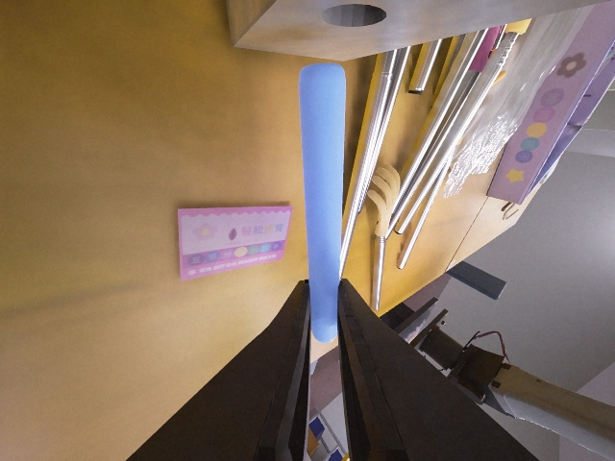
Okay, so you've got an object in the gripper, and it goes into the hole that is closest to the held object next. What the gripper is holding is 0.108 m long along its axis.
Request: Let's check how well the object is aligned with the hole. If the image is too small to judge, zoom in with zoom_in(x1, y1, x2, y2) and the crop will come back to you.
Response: zoom_in(180, 0, 460, 280)
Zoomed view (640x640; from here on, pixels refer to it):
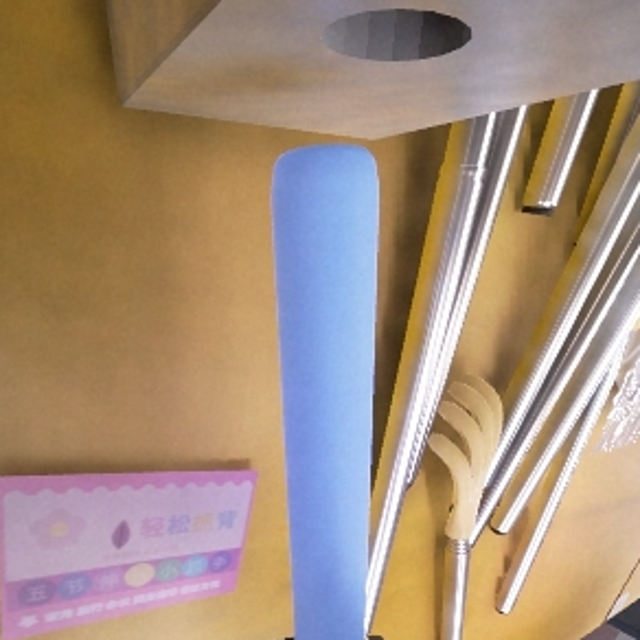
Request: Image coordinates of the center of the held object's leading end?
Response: [323, 155]
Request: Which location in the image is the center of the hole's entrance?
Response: [395, 38]
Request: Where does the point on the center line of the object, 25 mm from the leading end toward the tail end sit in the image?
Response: [326, 379]
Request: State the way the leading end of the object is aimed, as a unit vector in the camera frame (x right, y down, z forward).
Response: [-0.05, -0.89, -0.46]
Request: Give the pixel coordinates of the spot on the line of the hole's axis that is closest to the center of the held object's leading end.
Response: [383, 146]
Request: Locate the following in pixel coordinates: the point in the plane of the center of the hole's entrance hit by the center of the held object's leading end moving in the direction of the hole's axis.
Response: [328, 63]
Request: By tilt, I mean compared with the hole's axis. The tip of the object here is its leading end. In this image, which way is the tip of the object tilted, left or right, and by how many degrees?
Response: Left, 4.8 degrees
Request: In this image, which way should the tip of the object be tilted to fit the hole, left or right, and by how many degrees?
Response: Right, 4.8 degrees
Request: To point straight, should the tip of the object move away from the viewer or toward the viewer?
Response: toward
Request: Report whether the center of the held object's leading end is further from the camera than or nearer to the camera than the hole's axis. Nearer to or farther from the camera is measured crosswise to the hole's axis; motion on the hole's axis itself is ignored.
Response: Further
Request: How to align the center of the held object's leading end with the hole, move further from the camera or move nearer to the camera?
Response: Nearer
